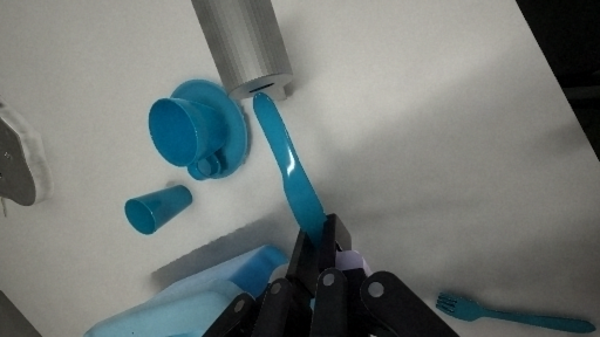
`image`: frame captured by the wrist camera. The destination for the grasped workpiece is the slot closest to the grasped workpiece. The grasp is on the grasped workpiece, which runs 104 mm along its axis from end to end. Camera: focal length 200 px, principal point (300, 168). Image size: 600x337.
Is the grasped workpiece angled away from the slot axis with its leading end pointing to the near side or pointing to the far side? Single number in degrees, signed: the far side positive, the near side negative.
6

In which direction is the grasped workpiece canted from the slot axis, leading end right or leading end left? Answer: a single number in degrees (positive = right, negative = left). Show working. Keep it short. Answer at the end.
Leading end at (257, 93)
50 mm back along its center line: (295, 178)
If it were straight, that would be at (288, 180)
The difference has a component of 7.9 px right
At about 1.77 px/mm, that's 7.9 / 1.77 = 4.5 mm
Its rear end leans asin(4.5 / 50) = 5° that way, so its leading end points left
Final answer: -5

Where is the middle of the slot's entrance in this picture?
(261, 88)

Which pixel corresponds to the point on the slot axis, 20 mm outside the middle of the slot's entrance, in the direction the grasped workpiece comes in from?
(274, 124)

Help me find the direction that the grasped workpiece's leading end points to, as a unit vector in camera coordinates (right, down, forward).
[-0.40, -0.91, -0.11]

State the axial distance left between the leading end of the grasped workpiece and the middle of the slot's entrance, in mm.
2.0 mm

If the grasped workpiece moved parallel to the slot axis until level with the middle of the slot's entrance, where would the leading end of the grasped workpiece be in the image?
(256, 89)
